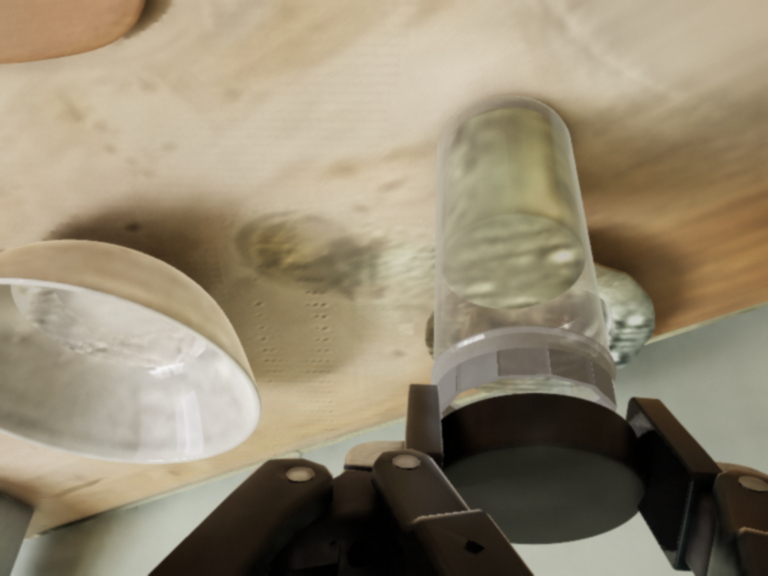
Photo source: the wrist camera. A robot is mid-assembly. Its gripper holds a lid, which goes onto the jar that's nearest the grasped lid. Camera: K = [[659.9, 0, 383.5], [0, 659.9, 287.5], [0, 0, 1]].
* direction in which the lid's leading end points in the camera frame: [0.07, -0.73, 0.68]

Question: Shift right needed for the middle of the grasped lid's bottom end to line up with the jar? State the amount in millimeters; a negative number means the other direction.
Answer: -0.1
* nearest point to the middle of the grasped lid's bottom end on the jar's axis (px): [527, 450]
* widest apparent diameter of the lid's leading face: 213 px
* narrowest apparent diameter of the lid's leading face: 107 px
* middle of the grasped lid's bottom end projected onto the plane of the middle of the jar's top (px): [525, 422]
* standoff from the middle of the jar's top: 7.7 mm

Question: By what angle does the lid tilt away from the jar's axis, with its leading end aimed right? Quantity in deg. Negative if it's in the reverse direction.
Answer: 1

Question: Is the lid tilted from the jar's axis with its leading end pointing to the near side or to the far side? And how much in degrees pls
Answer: 5° to the far side
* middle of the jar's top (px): [525, 421]
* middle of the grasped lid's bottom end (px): [528, 451]
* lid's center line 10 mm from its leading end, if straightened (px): [532, 491]
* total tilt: 5°
